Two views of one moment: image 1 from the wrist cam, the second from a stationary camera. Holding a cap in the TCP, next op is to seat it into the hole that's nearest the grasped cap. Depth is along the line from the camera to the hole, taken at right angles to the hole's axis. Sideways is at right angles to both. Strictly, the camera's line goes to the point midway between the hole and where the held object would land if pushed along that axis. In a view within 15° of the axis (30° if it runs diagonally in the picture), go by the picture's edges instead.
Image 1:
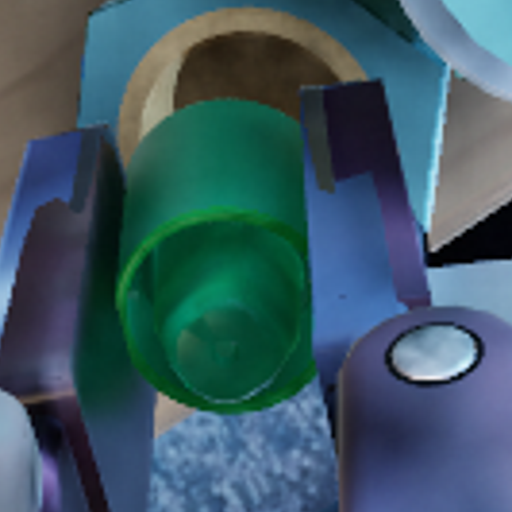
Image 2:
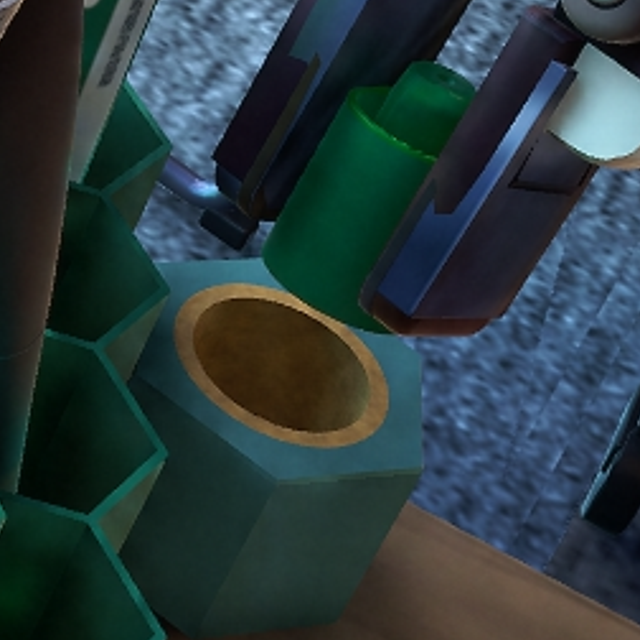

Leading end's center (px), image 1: [229, 199]
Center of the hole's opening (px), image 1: [249, 142]
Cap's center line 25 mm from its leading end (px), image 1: [225, 341]
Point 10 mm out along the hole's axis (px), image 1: [232, 167]
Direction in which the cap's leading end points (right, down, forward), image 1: [0.09, -0.25, 0.96]
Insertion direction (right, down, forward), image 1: [0.25, -0.07, 0.97]
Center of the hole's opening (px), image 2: [282, 363]
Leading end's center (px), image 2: [339, 286]
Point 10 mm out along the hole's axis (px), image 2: [316, 298]
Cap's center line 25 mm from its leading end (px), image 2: [439, 92]
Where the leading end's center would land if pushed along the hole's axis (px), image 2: [299, 361]
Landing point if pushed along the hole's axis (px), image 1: [249, 169]
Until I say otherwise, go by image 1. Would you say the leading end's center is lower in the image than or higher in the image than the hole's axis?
Lower
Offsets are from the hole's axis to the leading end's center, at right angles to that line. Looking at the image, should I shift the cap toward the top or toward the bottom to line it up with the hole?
Shift it toward the top of the image.
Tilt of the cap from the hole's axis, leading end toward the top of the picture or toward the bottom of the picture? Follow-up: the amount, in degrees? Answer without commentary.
Up, 10°
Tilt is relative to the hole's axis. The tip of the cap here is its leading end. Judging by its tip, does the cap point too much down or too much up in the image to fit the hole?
up
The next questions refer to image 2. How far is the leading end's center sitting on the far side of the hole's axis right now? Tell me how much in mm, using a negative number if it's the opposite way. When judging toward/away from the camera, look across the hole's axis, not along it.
+2.0
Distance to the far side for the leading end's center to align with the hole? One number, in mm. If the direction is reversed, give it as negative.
-2.0
